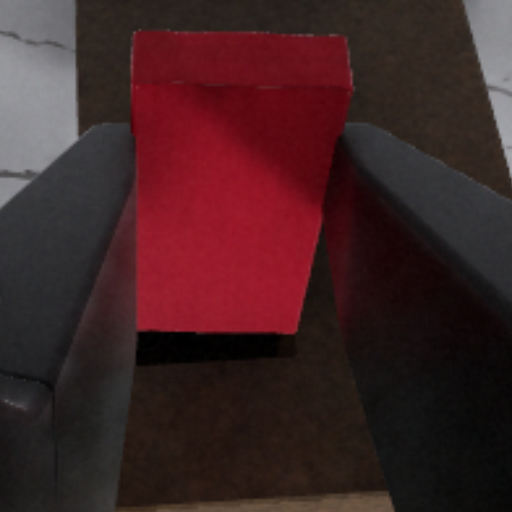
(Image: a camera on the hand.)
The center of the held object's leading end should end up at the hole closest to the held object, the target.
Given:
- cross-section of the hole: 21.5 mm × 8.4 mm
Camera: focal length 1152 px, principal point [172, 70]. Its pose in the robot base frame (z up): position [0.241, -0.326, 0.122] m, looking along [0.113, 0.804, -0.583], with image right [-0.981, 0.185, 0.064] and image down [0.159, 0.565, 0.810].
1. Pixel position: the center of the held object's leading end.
[211, 308]
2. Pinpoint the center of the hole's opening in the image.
[209, 329]
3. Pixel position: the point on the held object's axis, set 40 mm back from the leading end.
[238, 84]
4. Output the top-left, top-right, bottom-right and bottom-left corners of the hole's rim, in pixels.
[123, 303], [289, 294], [297, 356], [126, 366]
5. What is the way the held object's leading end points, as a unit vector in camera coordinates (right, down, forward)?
[-0.04, 0.67, 0.74]
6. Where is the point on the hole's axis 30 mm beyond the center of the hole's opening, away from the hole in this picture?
[220, 215]
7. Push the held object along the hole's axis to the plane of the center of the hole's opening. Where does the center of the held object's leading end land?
[207, 346]
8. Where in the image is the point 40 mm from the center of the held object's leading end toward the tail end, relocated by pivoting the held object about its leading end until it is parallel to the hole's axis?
[229, 122]
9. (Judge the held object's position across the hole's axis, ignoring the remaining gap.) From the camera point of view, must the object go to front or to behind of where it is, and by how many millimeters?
To behind, 2 mm
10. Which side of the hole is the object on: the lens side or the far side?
the lens side
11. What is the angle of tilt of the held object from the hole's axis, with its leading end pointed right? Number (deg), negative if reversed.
-1
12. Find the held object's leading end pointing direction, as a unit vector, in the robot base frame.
[0.23, 0.97, 0.11]
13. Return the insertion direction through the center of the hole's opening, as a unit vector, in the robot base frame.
[0.20, 0.98, 0.00]
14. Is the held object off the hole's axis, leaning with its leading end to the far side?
No
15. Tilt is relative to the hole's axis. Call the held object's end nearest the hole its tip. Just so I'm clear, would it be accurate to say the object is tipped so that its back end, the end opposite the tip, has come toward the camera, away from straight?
No
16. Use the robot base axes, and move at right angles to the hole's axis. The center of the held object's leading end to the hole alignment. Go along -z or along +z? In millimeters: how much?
-z, 2 mm
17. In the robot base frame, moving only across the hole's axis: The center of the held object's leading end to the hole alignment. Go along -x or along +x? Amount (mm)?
0 mm
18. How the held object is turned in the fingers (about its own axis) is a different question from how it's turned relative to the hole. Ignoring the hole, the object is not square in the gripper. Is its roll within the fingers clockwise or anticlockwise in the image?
Clockwise
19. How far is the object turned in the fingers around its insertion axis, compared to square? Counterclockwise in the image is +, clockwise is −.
-2°
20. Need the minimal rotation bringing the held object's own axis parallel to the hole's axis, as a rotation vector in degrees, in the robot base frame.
[-6, 1, 2]
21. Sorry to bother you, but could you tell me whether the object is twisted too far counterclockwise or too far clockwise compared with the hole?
Clockwise
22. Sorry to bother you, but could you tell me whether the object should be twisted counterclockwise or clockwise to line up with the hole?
Counterclockwise
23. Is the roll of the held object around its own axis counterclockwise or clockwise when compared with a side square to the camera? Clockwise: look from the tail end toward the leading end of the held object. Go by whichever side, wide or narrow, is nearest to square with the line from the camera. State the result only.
Counterclockwise
